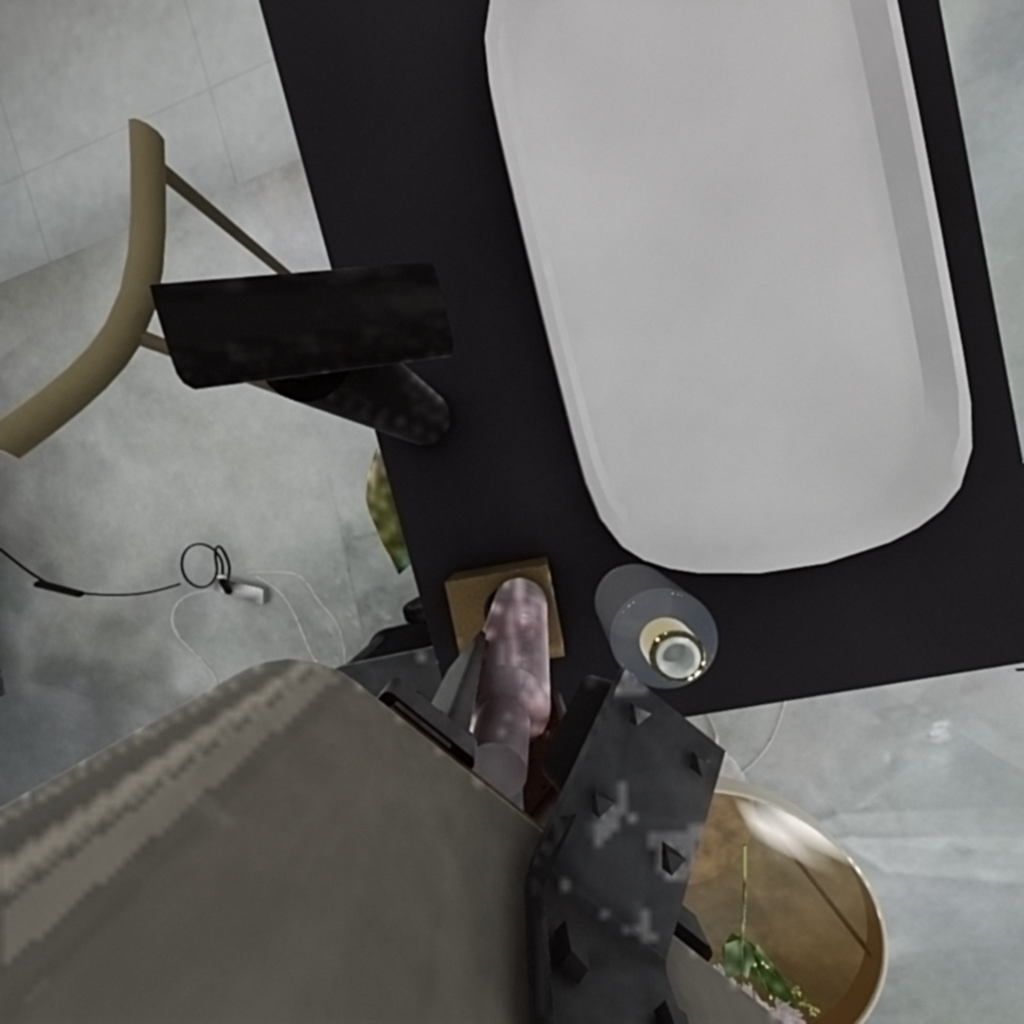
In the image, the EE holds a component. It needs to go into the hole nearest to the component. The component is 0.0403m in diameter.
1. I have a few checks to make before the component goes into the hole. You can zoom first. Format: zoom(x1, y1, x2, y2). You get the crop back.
zoom(430, 560, 690, 820)
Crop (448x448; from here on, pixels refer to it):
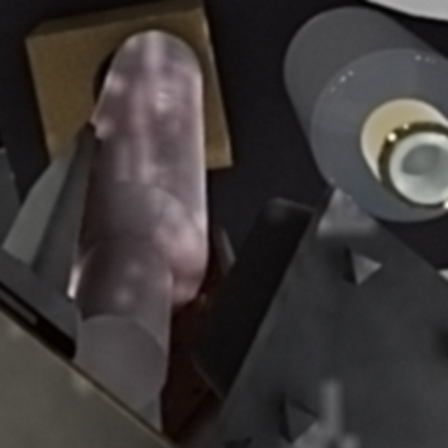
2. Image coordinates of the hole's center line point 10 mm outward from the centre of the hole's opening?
[137, 99]
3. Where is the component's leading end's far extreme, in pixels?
[145, 115]
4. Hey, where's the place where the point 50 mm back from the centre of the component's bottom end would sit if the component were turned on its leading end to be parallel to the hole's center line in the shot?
[145, 122]
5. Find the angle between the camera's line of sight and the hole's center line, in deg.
22°
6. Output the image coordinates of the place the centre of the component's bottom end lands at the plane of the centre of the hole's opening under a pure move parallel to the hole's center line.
[156, 70]
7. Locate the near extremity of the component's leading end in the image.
[166, 32]
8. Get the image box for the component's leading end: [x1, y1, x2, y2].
[111, 31, 200, 116]
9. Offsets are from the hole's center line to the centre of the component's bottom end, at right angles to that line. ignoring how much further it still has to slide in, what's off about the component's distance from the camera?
it's too close
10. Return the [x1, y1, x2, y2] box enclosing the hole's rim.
[96, 47, 184, 134]
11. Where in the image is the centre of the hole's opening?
[139, 91]
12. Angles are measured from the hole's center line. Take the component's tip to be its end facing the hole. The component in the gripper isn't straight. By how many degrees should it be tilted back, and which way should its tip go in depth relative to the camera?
3°, tip away from the camera
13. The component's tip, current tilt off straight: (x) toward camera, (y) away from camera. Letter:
x
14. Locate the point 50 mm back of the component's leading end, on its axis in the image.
[147, 129]
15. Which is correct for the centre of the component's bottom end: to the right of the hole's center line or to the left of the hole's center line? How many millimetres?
right, 5 mm
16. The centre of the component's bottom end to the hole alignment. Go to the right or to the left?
left
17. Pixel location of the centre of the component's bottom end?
[155, 74]
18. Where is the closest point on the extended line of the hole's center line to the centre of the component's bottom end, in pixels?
[138, 95]
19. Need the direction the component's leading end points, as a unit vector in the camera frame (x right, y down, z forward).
[0.09, -0.13, 0.99]
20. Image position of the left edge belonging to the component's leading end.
[112, 62]
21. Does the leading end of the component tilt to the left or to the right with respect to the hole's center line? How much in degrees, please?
left, 2°
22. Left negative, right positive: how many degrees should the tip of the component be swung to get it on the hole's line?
2°
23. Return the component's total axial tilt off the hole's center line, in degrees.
3°
